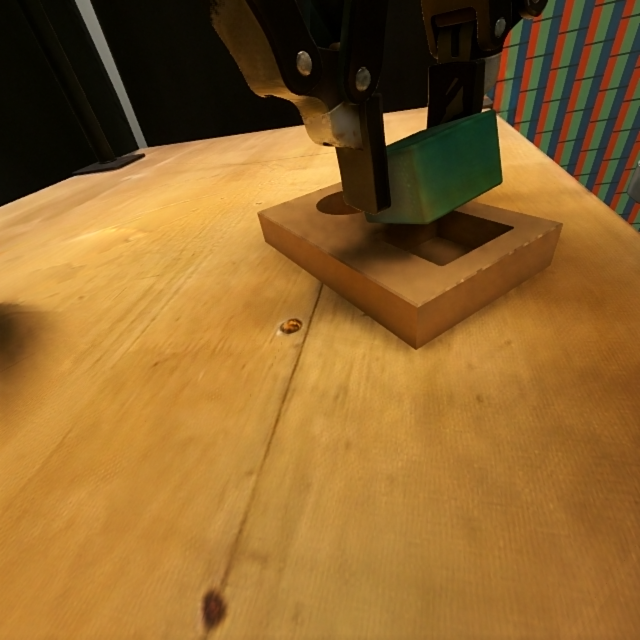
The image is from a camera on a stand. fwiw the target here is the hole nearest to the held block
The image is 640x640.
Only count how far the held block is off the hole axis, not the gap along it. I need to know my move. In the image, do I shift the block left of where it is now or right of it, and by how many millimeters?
Right of it, 4.6 mm
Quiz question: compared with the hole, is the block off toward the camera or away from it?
Away from it
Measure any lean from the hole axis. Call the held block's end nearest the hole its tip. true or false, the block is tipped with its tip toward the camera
true
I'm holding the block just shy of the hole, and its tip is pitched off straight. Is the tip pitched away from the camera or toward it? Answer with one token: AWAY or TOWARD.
TOWARD
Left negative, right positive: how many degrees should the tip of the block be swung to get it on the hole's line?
-13°
